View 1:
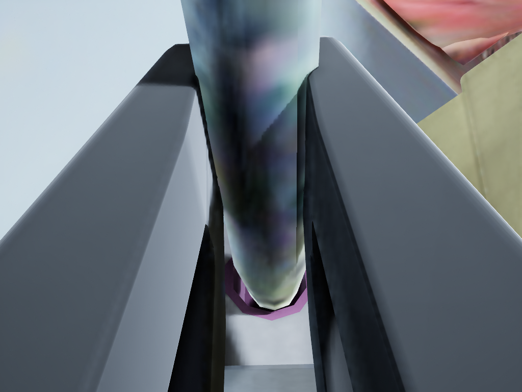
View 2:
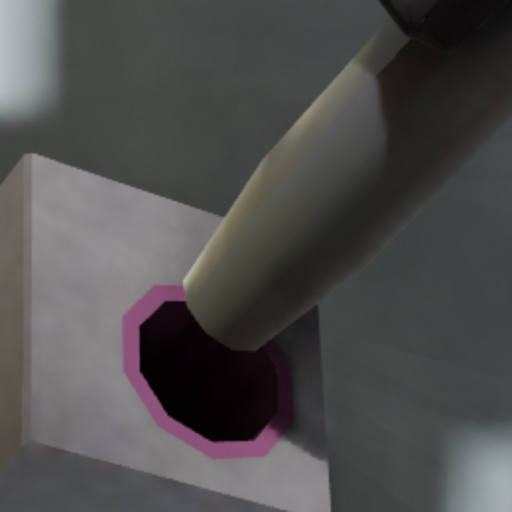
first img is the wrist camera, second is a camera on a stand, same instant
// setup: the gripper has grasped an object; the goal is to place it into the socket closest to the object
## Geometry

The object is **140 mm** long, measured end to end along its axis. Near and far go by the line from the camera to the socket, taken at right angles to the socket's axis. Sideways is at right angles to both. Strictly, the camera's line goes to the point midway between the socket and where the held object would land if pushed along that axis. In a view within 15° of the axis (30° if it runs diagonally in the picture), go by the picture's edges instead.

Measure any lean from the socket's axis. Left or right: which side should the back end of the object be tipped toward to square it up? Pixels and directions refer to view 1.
Right
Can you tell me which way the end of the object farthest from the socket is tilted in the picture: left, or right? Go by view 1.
Left
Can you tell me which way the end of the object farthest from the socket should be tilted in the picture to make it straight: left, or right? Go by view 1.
Right
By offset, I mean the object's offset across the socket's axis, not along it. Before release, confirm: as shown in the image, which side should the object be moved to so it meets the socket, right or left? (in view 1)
Left
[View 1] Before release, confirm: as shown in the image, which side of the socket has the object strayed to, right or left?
Right
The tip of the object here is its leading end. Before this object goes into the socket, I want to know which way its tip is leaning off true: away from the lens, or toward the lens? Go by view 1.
Away from the lens
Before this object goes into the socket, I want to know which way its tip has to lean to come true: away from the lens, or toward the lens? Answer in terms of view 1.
Toward the lens
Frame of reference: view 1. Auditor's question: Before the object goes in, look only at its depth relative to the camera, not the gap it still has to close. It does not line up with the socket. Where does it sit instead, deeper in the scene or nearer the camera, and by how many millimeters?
Nearer the camera, 2.9 mm
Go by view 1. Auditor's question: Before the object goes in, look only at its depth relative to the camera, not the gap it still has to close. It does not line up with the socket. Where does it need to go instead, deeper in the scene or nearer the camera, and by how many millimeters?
Deeper in the scene, 2.9 mm
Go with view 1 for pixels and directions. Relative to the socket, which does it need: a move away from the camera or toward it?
away
